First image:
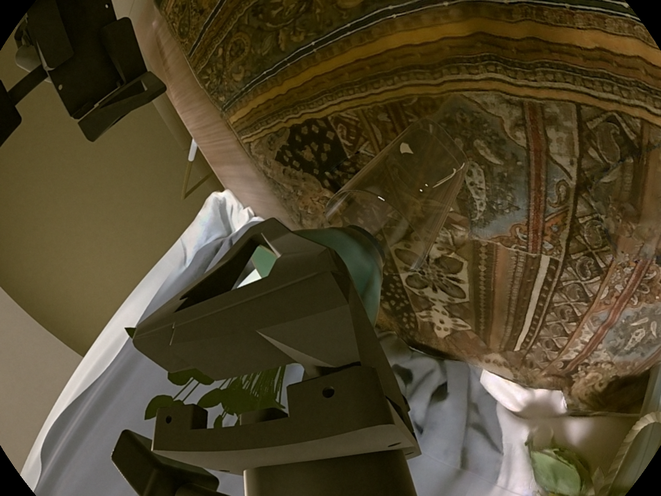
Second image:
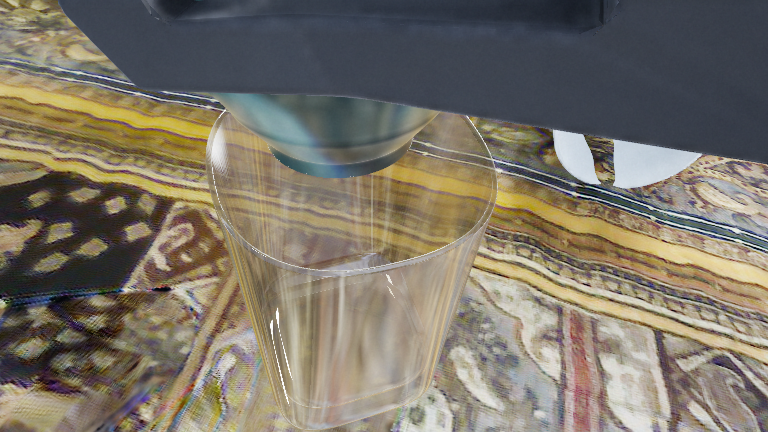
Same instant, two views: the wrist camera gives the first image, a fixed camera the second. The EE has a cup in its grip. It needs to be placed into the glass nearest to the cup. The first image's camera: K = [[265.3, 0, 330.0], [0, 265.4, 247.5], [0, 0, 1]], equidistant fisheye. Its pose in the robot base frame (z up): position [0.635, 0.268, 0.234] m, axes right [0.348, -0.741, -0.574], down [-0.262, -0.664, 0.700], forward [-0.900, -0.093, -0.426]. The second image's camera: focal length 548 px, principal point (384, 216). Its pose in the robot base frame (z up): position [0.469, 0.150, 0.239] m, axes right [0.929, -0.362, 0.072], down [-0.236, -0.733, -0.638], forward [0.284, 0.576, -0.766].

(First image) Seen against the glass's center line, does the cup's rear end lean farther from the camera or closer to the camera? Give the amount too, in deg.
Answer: 1° closer
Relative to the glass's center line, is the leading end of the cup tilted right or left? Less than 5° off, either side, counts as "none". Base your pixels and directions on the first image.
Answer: Right
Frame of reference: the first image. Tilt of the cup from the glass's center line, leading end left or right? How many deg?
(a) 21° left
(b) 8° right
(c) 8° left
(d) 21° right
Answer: b
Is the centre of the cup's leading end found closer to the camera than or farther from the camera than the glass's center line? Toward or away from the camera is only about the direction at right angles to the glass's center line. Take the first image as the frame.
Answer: Farther
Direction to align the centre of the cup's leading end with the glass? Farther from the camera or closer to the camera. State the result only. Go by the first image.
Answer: Closer
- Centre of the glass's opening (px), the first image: (371, 236)
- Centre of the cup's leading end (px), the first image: (363, 247)
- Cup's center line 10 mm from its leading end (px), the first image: (352, 257)
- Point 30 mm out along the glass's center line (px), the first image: (344, 273)
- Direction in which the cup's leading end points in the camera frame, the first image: [0.68, -0.60, 0.42]
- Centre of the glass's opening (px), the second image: (352, 154)
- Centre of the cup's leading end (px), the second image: (340, 132)
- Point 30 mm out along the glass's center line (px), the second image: (356, 43)
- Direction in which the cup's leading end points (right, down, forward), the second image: [-0.01, 0.73, 0.68]
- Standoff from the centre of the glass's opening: 7.8 mm
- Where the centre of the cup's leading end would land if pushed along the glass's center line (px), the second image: (340, 157)
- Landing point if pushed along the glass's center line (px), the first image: (369, 238)
